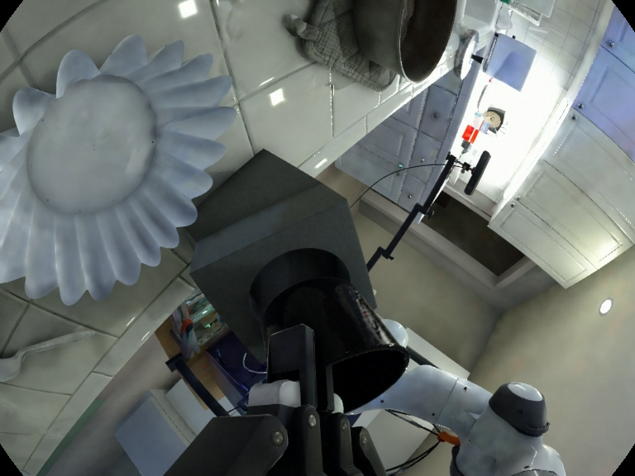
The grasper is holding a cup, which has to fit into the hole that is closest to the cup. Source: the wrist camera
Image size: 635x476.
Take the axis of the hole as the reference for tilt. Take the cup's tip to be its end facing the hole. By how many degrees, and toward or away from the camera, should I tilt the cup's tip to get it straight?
5 degrees, away from the camera.
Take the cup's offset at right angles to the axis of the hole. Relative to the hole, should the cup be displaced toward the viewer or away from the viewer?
Toward the viewer
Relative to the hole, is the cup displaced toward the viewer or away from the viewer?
Away from the viewer
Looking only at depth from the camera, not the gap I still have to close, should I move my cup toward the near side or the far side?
Toward the near side.
